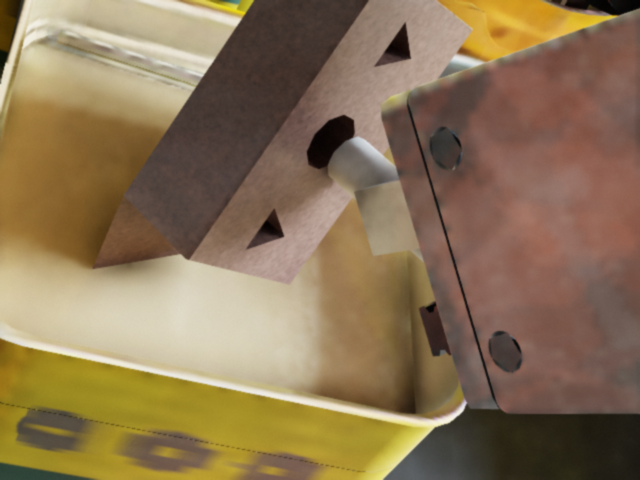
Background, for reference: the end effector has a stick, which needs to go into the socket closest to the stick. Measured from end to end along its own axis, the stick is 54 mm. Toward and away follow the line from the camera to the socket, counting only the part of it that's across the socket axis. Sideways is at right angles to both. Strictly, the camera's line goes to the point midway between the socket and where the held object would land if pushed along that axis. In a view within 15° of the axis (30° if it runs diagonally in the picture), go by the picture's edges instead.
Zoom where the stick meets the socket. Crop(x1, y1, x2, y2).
crop(280, 70, 410, 200)
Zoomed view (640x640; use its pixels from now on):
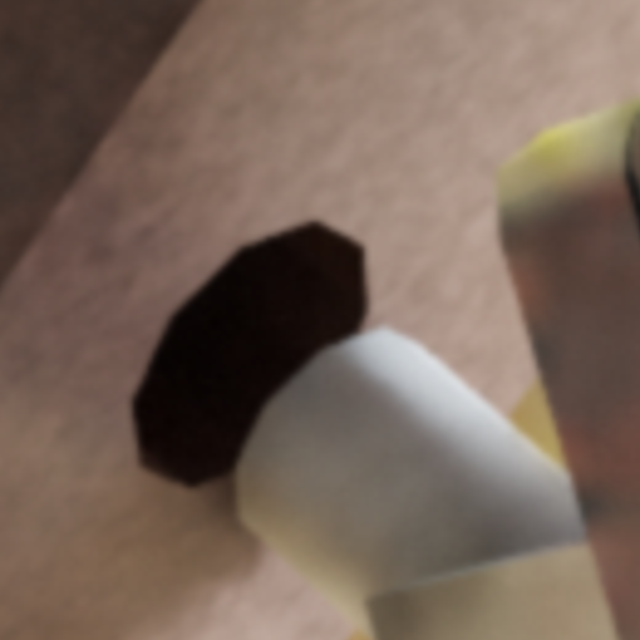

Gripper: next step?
Shift the stick 8.7 mm to the near side. Then slide it straight in.
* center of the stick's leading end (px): [330, 432]
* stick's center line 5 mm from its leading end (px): [395, 490]
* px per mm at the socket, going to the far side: 11.5
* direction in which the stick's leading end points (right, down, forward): [-0.62, -0.60, 0.51]

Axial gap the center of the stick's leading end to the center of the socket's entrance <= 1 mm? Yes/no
yes
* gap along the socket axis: 0.7 mm
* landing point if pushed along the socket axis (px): [321, 424]
